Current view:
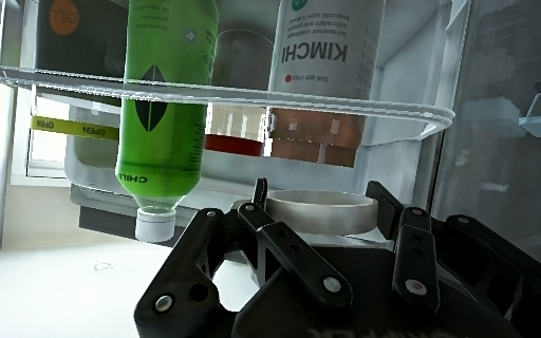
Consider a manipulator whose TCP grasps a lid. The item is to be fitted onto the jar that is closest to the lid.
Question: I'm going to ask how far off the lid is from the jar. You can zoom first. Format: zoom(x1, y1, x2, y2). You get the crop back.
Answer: zoom(220, 88, 470, 338)
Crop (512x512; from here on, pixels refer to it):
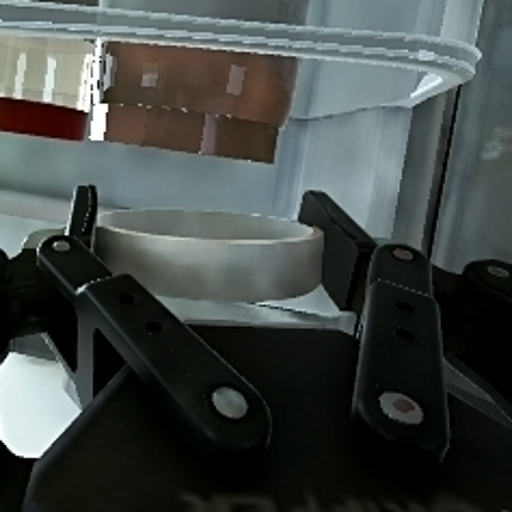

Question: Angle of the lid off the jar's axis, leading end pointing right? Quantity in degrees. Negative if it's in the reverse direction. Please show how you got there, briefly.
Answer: Leading end at x=200, y=221
10 mm back along its center line: x=199, y=251
If it were straight, that would be at x=195, y=251
The difference has a component of 3.5 px right
At about 3.09 px/mm, that's 3.5 / 3.09 = 1.1 mm
Its rear end leans asin(1.1 / 10) = 6° that way, so its leading end points left
Answer: -6

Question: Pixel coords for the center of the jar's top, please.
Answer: x=179, y=151

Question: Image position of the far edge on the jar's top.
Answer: x=181, y=151

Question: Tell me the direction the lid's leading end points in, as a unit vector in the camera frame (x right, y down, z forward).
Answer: [0.03, -1.00, -0.02]

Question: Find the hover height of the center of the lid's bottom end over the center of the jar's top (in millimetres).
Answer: 22.1 mm

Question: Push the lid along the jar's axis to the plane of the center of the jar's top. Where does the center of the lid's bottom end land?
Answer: x=210, y=155
